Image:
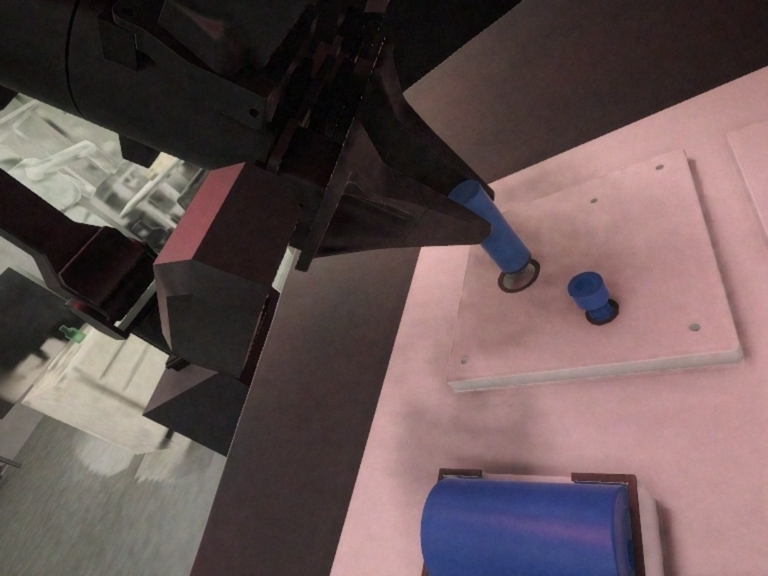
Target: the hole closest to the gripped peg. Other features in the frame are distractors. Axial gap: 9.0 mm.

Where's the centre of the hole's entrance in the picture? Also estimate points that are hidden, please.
[518, 275]
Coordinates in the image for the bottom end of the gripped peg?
[515, 261]
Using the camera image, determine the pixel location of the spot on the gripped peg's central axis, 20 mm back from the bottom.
[496, 236]
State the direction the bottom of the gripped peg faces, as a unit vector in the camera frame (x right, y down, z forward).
[0.63, 0.54, 0.56]
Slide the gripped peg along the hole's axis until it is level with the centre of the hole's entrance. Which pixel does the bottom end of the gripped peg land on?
[524, 272]
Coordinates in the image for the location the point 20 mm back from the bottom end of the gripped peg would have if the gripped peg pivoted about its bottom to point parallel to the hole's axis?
[496, 233]
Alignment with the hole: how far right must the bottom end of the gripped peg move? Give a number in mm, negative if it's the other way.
-3.0
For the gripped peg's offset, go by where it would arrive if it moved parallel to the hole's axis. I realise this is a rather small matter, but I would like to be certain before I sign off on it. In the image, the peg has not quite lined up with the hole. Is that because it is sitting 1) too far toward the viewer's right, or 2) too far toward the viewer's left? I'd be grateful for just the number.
1
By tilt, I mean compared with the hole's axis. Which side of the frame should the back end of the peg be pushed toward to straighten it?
Right
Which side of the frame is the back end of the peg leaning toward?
Left
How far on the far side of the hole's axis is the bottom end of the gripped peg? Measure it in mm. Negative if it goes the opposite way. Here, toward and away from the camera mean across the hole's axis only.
-0.8
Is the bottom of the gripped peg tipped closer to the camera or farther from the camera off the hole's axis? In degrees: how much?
4° farther
